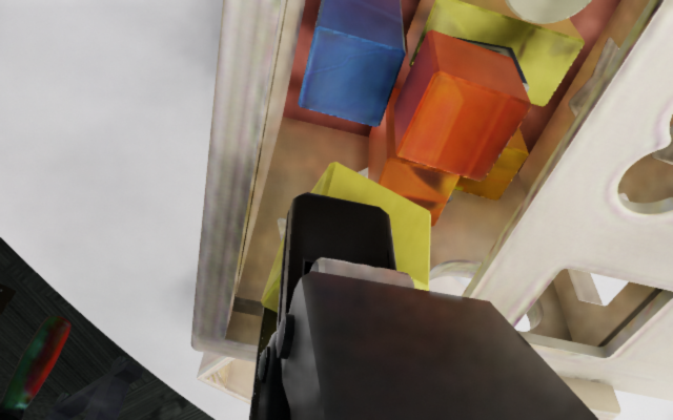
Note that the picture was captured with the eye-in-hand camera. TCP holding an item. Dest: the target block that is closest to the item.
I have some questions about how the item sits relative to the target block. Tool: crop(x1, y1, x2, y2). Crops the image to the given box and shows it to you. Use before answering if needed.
crop(120, 0, 530, 410)
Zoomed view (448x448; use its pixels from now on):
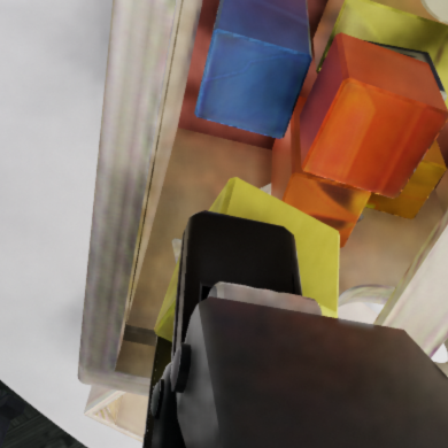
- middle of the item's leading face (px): (257, 242)
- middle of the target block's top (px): (250, 88)
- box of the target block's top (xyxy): [191, 28, 315, 141]
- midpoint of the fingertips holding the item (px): (221, 283)
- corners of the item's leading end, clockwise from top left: (232, 172), (342, 231), (277, 302), (179, 253)
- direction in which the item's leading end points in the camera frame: [0.15, -0.62, 0.77]
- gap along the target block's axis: 49.7 mm
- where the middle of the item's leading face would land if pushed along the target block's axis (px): (262, 135)
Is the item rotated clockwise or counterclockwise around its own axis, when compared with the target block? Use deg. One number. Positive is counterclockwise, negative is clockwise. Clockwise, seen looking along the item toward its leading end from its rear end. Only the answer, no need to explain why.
-13
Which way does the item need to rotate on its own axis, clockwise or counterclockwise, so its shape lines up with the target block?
counterclockwise
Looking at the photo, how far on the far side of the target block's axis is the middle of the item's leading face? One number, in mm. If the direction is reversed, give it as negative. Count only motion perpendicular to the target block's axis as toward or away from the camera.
+16.0
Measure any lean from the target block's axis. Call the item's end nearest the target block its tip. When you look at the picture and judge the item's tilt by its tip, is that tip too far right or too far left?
The tip is too far right.
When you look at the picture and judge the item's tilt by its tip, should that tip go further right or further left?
The tip should go further left.
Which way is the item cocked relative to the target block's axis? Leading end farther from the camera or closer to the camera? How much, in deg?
farther, 2°
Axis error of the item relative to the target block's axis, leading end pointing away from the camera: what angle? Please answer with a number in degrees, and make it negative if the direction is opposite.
+2
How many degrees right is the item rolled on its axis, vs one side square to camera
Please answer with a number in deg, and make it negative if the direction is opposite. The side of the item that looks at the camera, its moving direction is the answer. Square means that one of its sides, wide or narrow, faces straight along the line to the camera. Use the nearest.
+21
